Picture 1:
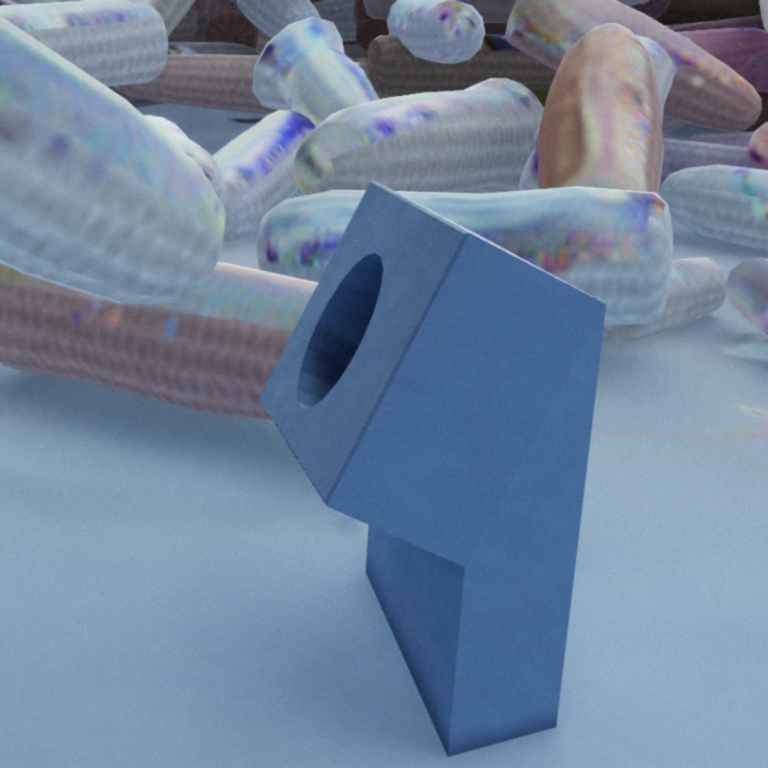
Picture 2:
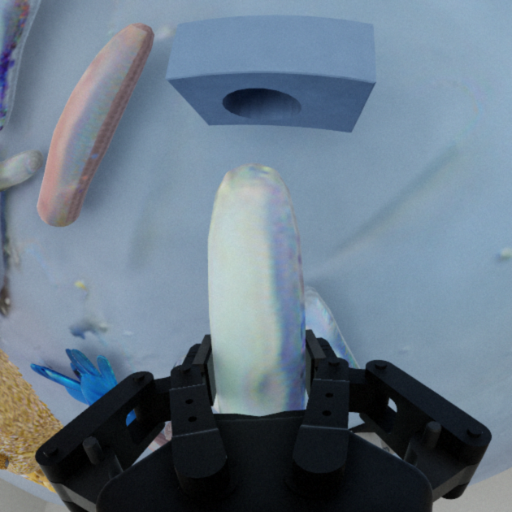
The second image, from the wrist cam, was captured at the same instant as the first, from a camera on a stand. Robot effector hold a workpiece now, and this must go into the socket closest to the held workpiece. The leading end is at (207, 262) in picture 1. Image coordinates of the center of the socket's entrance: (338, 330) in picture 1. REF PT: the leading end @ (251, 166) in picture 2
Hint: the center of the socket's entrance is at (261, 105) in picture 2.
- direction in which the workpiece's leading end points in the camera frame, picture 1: [0.77, 0.44, 0.45]
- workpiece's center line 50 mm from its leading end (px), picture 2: (256, 269)
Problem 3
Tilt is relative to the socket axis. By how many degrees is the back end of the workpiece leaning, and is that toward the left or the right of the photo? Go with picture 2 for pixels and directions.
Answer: 7°, toward the right.
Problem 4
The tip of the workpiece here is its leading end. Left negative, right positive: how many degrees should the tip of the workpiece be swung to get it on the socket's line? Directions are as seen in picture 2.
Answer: 7°
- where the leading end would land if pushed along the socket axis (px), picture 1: (338, 325)
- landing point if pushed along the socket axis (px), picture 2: (257, 105)
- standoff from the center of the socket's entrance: 34 mm
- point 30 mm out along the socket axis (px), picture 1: (221, 273)
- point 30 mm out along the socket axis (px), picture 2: (256, 160)
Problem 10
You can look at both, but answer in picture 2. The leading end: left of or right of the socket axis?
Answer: left
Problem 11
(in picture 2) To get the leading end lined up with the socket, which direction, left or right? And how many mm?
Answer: right, 2 mm
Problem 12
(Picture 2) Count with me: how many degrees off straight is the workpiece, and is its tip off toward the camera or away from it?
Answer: 6 degrees, away from the camera.
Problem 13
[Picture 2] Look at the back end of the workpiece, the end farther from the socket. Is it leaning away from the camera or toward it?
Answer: Toward it
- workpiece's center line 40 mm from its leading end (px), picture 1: (51, 172)
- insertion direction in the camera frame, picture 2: [0.08, -0.96, -0.26]
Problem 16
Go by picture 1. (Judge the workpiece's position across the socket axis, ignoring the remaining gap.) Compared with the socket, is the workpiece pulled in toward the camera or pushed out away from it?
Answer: Pushed out
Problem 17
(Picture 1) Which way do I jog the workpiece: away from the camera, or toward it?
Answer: toward
